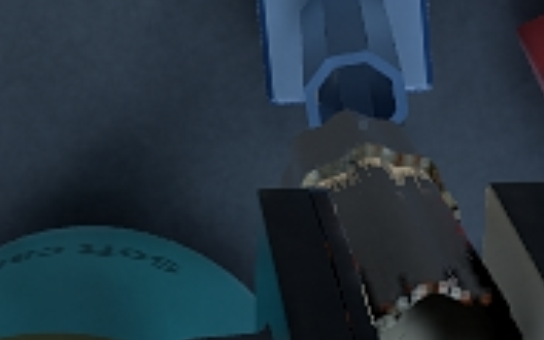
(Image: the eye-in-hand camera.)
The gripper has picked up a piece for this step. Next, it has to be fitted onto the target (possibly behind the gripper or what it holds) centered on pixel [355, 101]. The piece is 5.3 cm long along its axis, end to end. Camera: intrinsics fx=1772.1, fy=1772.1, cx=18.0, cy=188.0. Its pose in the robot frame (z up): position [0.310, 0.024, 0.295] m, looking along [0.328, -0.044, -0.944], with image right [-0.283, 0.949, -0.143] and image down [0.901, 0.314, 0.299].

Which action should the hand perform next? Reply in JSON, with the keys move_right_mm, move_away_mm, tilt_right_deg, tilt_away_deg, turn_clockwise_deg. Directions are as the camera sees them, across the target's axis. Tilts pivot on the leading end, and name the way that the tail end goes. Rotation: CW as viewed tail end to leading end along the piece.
{"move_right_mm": 1.7, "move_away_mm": -3.6, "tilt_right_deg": -6, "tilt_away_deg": -2, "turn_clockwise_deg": 0}

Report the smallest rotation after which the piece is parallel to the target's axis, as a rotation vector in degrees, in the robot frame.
[6, 1, 0]

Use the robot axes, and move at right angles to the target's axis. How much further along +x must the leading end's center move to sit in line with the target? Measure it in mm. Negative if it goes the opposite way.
-3.9

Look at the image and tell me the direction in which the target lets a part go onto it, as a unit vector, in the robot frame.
[0.00, 0.00, -1.00]

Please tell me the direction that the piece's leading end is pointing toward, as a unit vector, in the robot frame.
[0.01, -0.11, -0.99]
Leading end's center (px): (351, 178)
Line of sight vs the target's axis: 14.8°

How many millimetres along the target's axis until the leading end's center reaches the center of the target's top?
Can't tell exactly when looking along the axis: about 3 to 27 mm. A look from the side would help.
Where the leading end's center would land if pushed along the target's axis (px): (345, 129)
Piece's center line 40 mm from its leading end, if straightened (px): (366, 302)
